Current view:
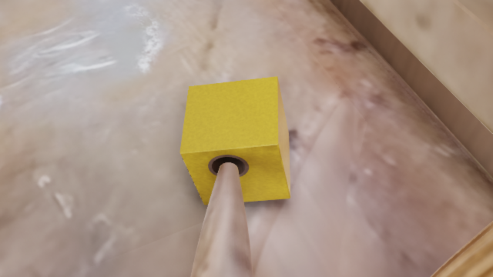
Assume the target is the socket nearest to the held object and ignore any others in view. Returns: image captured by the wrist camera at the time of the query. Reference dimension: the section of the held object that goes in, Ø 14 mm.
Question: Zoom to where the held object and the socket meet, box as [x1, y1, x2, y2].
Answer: [130, 97, 310, 277]
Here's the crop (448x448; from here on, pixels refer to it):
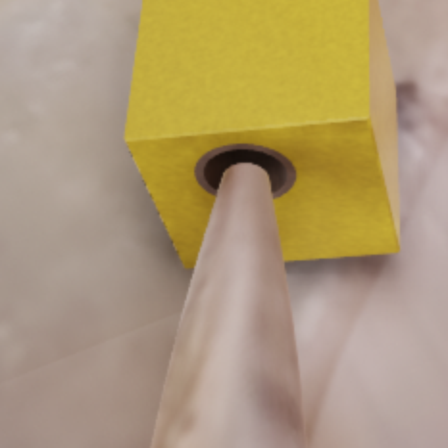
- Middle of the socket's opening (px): [245, 174]
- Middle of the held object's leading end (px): [246, 171]
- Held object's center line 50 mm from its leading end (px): [232, 401]
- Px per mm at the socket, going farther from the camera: 3.0
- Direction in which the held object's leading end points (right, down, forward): [0.02, -0.68, 0.74]
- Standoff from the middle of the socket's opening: 6 mm
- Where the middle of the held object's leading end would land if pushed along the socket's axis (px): [247, 143]
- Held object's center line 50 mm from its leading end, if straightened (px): [230, 425]
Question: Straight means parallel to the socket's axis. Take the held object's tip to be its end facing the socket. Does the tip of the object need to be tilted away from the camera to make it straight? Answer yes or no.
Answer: no
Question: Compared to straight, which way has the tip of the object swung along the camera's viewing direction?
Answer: Away from the camera
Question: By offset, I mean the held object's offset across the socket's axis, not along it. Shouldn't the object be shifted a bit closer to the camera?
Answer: No
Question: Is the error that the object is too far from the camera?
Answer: No
